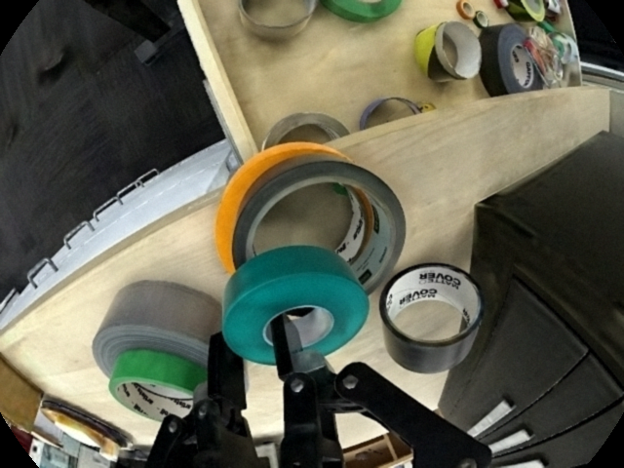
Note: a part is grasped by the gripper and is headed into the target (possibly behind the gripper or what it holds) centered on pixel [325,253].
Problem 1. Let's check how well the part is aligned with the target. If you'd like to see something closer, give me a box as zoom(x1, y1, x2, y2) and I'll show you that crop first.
zoom(170, 140, 490, 460)
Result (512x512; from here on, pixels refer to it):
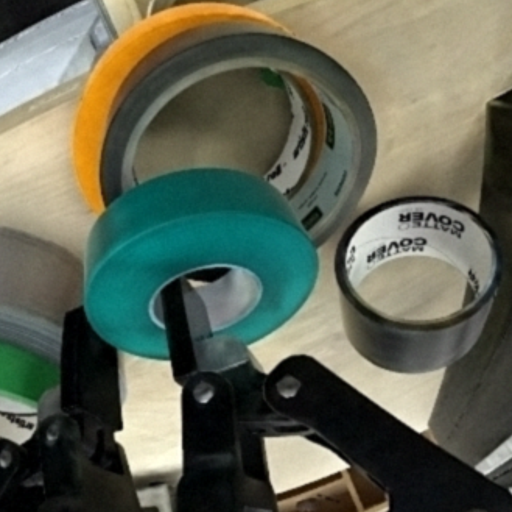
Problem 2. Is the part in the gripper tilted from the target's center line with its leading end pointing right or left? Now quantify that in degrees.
Left, 0.9°
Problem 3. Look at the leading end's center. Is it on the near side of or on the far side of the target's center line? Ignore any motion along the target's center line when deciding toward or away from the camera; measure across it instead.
Far side
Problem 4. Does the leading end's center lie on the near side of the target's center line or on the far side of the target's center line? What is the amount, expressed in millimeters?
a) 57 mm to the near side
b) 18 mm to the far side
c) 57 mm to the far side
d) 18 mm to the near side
b
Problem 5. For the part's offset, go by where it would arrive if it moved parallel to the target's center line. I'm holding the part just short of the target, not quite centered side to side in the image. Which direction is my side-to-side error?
Leftward.
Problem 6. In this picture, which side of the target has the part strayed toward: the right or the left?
It has strayed toward the left.
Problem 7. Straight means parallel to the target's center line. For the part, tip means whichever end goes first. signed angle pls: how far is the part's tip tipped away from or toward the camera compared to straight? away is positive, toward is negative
-4.3°
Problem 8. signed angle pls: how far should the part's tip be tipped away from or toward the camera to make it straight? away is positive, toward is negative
+4.3°
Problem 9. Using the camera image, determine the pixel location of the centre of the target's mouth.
x=248, y=180
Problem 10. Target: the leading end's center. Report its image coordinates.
x=194, y=256
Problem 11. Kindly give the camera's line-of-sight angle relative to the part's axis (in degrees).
48.1°
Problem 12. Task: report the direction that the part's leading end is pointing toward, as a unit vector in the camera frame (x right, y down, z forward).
[-0.25, -0.52, 0.82]
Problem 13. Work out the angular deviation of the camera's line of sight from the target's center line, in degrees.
36.0°
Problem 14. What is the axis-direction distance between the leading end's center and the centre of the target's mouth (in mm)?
7 mm
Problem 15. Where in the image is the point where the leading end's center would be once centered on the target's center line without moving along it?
x=253, y=192
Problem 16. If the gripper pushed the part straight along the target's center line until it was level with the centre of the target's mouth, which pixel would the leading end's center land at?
x=191, y=243
